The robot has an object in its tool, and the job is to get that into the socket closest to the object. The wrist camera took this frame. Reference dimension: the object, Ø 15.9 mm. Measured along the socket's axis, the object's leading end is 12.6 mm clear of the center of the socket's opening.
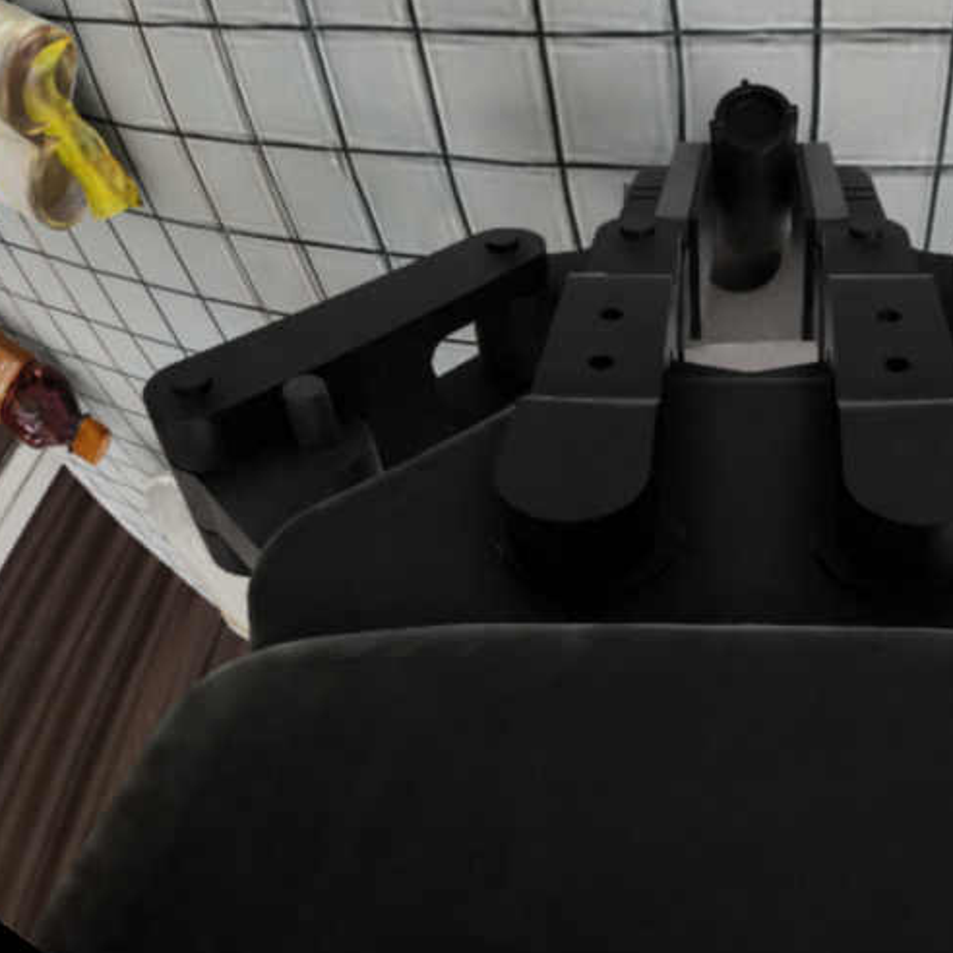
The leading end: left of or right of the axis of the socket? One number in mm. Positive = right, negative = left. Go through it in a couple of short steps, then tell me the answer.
Leading end at [753, 222], socket at [740, 254]
Gap along the axis ≈ 12.6 mm
Pushed straight in, it lands at [757, 245]
Its miss has a component of 18.1 px right
Scale that way ≈ 4.46 px/mm
Offset = 18.1 / 4.46 = 4.1 mm
So: 4.1

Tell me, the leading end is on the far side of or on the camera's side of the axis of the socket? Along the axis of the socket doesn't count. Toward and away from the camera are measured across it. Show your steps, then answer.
Leading end at [753, 222], socket at [740, 254]
Gap along the axis ≈ 12.6 mm
Pushed straight in, it lands at [757, 245]
Its miss has a component of 5.2 px away from the camera
Scale that way ≈ 4.03 px/mm
Offset = 5.2 / 4.03 = 1.3 mm
So: Far side
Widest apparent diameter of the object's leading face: 75 px
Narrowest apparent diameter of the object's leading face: 66 px
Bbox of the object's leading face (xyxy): [716, 189, 791, 256]
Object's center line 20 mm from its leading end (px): [753, 177]
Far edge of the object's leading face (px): [747, 190]
